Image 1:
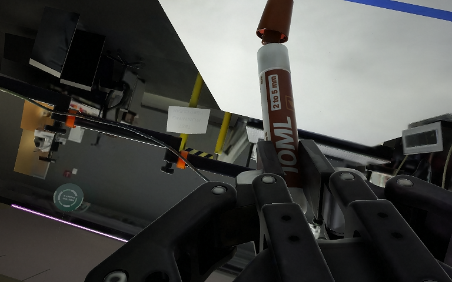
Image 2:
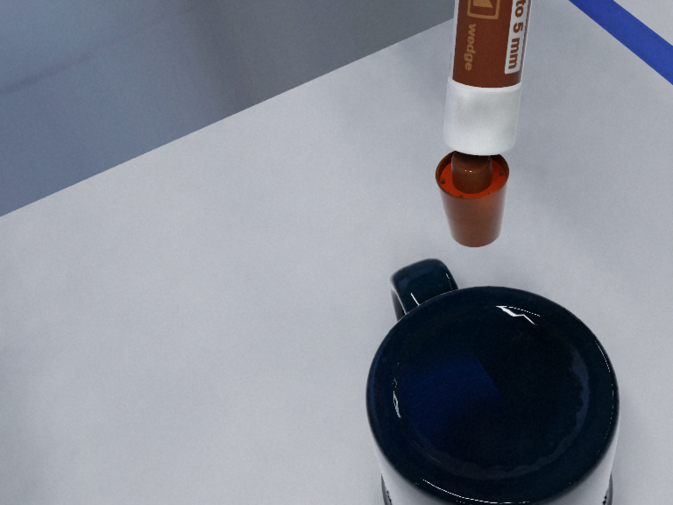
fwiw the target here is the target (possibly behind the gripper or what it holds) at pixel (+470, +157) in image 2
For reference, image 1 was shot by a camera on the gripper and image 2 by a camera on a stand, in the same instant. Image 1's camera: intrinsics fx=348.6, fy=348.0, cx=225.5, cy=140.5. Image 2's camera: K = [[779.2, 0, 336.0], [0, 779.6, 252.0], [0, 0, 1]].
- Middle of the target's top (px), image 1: [269, 45]
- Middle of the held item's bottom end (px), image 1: [272, 52]
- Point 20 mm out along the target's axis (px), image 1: [261, 78]
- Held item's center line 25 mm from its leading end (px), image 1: [276, 90]
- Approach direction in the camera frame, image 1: [0.25, -0.96, 0.08]
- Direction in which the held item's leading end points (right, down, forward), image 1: [-0.04, -0.93, 0.37]
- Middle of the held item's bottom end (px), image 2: [478, 141]
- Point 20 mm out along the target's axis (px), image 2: [466, 98]
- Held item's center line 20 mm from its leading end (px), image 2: [486, 63]
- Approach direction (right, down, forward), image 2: [0.18, 0.61, 0.77]
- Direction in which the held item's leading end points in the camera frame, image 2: [-0.01, 0.86, 0.51]
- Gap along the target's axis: 3.9 mm
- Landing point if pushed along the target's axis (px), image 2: [478, 152]
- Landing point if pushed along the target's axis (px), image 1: [273, 45]

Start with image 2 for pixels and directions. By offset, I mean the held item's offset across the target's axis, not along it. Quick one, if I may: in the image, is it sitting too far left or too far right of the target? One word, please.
right

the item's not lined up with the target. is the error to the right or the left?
to the right

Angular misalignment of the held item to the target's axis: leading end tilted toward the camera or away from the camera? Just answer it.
Toward

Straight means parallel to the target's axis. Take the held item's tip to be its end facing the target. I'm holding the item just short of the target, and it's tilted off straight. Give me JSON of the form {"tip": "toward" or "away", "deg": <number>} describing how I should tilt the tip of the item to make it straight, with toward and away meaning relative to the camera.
{"tip": "away", "deg": 22}

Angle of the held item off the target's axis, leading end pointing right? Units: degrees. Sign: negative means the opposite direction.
-9

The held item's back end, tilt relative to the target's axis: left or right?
Right

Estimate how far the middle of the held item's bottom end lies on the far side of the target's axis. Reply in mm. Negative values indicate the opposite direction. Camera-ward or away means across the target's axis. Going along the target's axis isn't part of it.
1.5

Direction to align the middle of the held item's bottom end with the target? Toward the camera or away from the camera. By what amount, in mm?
Toward, 1.5 mm

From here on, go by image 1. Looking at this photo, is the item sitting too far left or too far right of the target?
It's sitting too far right.

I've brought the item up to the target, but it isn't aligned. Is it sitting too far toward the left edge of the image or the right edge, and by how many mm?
The right edge, 2.5 mm
